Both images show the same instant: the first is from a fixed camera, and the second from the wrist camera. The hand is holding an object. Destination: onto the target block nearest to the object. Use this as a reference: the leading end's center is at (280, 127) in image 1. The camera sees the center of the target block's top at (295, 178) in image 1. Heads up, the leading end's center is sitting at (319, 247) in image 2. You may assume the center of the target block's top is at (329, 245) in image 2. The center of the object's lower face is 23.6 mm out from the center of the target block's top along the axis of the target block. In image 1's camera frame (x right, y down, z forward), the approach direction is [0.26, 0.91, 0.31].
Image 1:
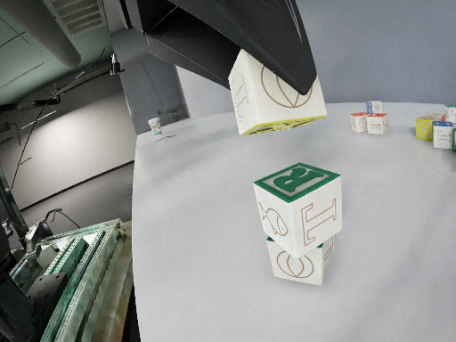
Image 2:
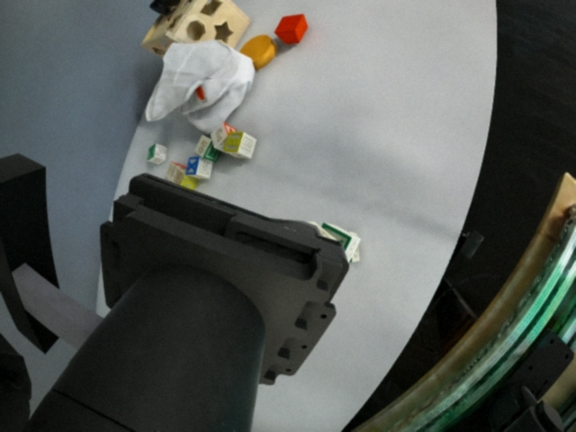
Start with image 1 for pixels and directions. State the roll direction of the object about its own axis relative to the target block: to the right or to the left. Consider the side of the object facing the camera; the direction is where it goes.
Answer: Left
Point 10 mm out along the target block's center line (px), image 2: (325, 245)
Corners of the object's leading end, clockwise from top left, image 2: (314, 220), (341, 243), (323, 274), (299, 251)
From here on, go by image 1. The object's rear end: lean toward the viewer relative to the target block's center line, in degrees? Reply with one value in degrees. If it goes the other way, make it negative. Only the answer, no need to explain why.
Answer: -15.8
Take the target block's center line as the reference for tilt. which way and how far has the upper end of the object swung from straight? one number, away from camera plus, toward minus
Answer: +15.8°
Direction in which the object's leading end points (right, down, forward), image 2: [0.69, -0.02, 0.72]
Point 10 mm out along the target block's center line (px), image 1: (291, 157)
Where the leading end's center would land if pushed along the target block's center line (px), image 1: (290, 177)
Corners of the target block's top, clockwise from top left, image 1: (251, 181), (299, 161), (342, 173), (288, 202)
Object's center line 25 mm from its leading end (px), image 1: (268, 72)
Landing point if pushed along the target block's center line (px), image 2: (329, 247)
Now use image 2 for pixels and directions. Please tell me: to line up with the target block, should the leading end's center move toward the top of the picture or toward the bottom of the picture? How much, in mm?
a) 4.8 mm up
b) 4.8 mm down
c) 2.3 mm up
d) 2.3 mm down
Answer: c
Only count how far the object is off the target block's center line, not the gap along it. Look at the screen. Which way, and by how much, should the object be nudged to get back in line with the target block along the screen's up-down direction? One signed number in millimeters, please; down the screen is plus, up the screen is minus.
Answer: -2.3 mm
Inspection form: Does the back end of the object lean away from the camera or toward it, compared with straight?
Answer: The back end leans 13.8° away from the camera.
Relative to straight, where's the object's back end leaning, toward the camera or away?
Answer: It's leaning away from the camera.
